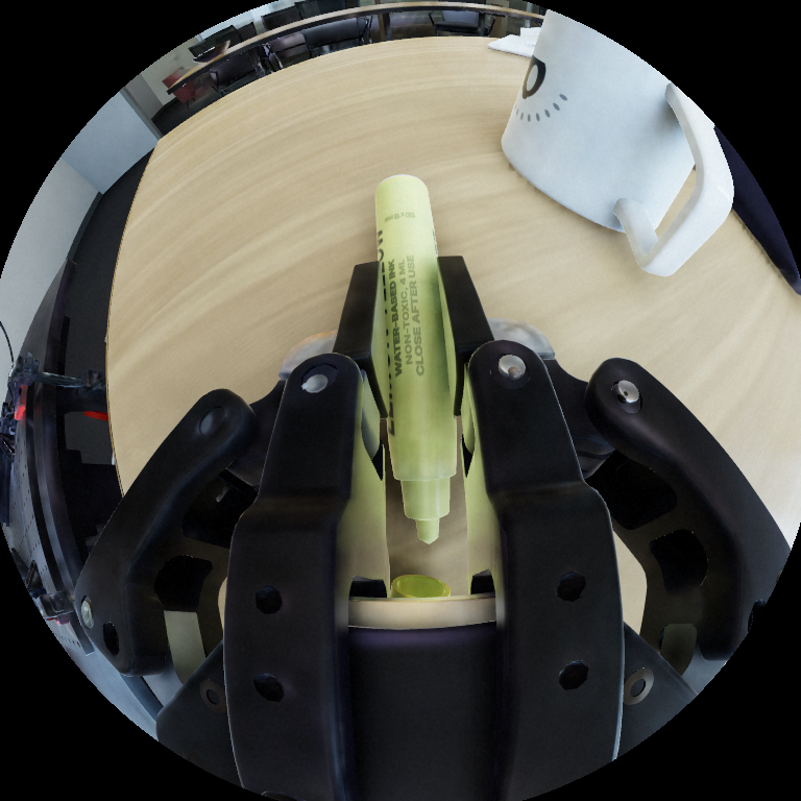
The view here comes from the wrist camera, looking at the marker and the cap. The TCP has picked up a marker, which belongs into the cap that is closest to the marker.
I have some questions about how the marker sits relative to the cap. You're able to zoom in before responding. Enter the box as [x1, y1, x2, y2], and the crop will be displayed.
[320, 410, 520, 610]
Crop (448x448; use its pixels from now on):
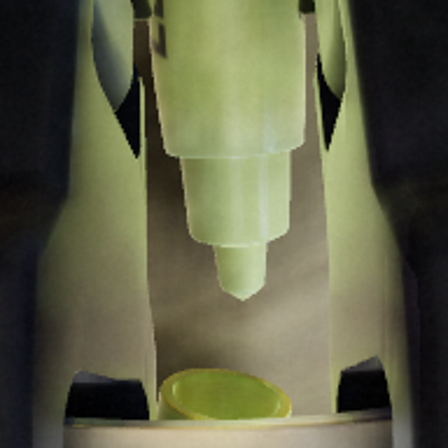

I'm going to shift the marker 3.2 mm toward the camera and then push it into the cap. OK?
Not yet. Swing the marker's rear end 11.5° right and 4.4° away from the camera, pivoting on its leading end. Then make that move, and push it straight in.

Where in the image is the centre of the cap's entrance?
(226, 395)

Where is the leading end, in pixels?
(243, 300)

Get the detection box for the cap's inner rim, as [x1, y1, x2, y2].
[173, 372, 279, 421]

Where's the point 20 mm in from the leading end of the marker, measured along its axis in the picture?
(234, 139)

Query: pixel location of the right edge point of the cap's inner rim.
(280, 402)

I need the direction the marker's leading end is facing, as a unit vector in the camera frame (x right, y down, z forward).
[0.07, 0.99, -0.11]

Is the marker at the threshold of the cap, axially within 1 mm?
No

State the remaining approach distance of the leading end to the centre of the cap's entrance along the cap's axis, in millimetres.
11.7 mm

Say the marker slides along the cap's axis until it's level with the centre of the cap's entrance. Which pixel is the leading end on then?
(227, 384)
